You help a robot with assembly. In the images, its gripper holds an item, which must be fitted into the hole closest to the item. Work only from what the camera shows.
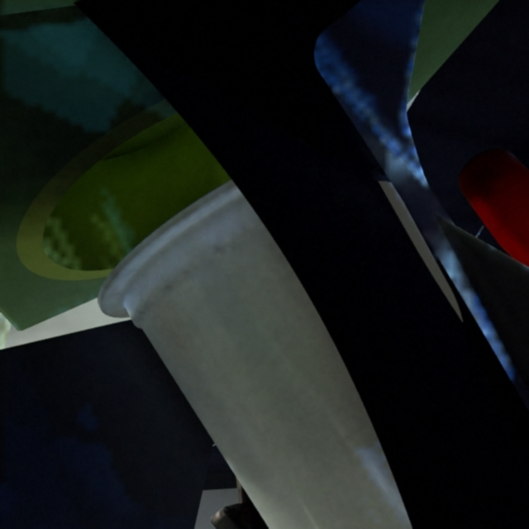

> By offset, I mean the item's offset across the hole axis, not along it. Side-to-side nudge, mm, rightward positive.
-5 mm
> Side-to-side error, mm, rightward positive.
5 mm
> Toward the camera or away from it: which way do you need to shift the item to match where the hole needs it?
Away
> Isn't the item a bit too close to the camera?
Yes
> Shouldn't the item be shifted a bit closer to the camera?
No
